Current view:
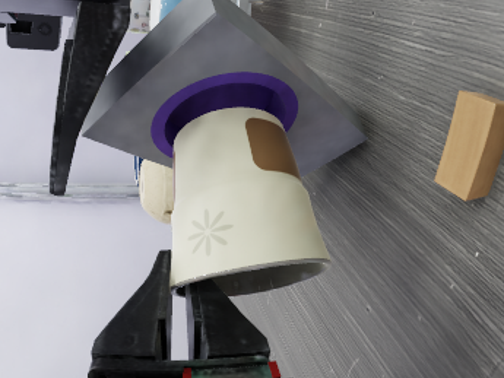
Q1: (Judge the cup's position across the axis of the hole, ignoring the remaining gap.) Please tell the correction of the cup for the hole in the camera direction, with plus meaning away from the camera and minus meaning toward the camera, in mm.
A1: -6.3 mm
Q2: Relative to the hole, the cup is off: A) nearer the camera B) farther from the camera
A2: B
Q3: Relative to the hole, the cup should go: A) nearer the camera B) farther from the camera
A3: A
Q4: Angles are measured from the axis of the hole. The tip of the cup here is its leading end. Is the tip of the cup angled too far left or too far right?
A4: Too far right
